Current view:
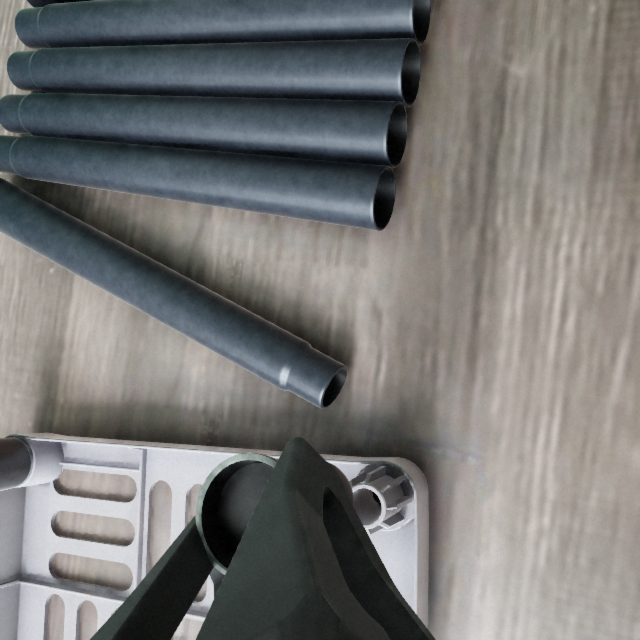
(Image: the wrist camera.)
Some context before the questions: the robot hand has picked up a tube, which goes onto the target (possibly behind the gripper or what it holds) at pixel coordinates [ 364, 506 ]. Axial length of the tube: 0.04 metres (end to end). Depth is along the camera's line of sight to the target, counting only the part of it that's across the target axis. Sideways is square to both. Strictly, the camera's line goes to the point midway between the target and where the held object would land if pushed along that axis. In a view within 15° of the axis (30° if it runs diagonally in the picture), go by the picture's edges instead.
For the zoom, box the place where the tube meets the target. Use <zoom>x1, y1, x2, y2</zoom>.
<zoom>180, 360, 430, 610</zoom>
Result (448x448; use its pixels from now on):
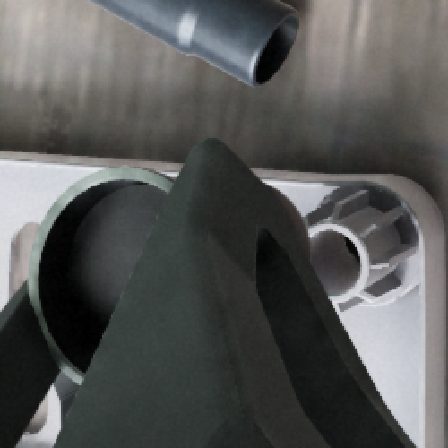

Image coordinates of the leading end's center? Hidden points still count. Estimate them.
[247, 252]

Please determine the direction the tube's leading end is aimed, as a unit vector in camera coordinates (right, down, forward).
[0.38, 0.18, 0.91]

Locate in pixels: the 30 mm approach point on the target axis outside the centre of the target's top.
[268, 299]

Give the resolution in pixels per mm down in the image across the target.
5.8

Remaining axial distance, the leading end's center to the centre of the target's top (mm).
29.5 mm

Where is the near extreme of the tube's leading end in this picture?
[307, 219]

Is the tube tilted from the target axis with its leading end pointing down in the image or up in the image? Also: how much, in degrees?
Down, 4.5°

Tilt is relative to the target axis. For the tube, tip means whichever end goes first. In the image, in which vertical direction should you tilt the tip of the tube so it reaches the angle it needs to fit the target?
Up

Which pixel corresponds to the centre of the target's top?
[329, 262]
